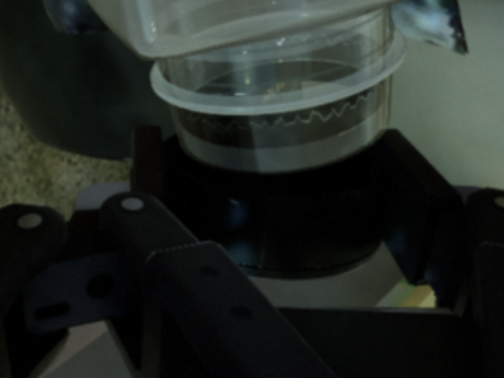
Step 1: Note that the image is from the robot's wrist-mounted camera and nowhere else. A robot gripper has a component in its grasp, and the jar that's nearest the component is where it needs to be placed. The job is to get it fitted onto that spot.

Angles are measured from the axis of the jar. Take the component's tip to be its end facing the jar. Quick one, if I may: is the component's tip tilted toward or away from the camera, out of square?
Away
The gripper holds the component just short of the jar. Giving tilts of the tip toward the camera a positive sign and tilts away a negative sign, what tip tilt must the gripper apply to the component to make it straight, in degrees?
+10°
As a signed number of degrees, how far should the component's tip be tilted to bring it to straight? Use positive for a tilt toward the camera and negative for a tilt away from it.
+10°
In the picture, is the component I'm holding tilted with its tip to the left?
No
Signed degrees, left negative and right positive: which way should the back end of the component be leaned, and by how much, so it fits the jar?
+11°
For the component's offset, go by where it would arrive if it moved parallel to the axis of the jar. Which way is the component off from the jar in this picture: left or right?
left
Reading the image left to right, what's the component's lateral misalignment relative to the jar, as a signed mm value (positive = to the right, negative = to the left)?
-2.8 mm
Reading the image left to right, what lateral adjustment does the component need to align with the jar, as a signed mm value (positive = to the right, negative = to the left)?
+2.8 mm
